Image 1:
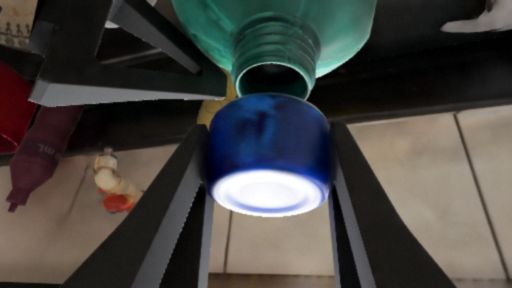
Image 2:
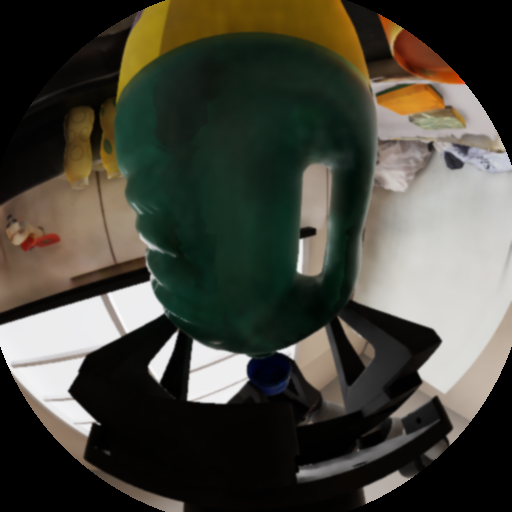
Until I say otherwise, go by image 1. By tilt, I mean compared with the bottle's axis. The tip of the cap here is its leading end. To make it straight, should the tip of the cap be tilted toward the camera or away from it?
The tip should be tilted 2° toward the camera.
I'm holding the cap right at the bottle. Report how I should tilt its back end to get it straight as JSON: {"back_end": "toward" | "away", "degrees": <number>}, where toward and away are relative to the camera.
{"back_end": "away", "degrees": 2}
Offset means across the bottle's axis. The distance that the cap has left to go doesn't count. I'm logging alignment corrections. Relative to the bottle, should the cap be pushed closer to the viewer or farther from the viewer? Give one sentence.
It should be pushed farther from the viewer.
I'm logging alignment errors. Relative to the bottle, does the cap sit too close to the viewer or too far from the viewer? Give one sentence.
It sits too close to the viewer.
